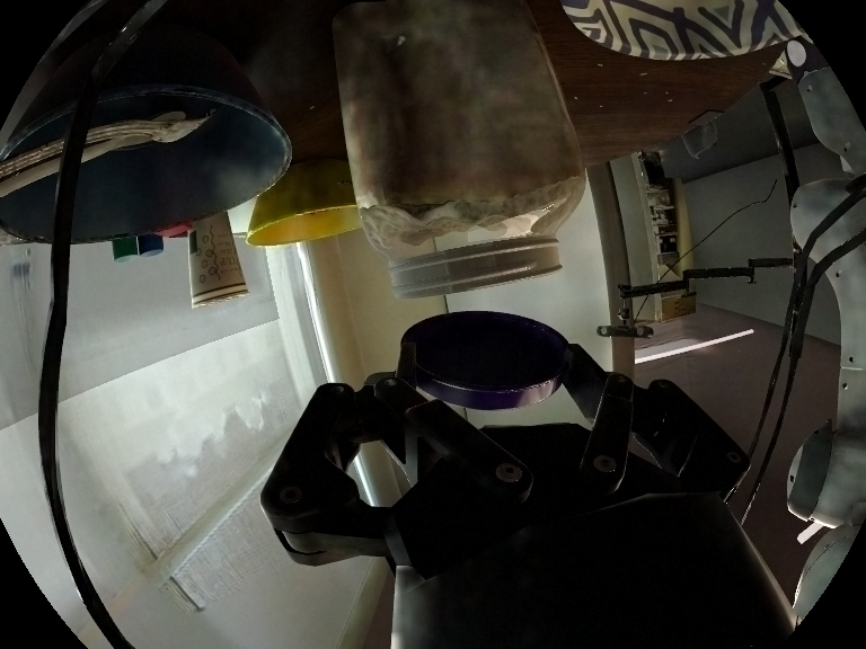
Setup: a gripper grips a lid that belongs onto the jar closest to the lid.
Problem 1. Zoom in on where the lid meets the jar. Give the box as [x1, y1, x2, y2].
[280, 210, 600, 530]
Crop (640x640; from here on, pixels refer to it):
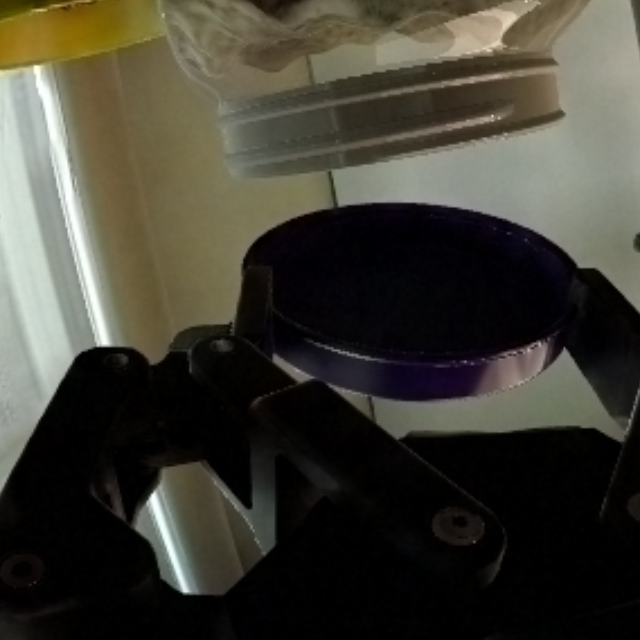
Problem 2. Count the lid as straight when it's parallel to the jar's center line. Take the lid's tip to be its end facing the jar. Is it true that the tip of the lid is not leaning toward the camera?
No
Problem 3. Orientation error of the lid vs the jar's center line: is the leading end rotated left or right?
right
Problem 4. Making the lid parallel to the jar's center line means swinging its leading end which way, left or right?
left
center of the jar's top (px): (395, 147)
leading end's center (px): (414, 261)
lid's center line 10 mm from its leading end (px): (412, 293)
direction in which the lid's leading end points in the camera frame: [0.00, -0.92, -0.38]
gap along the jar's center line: 32.1 mm
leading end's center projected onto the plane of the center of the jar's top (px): (396, 145)
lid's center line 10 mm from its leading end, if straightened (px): (419, 295)
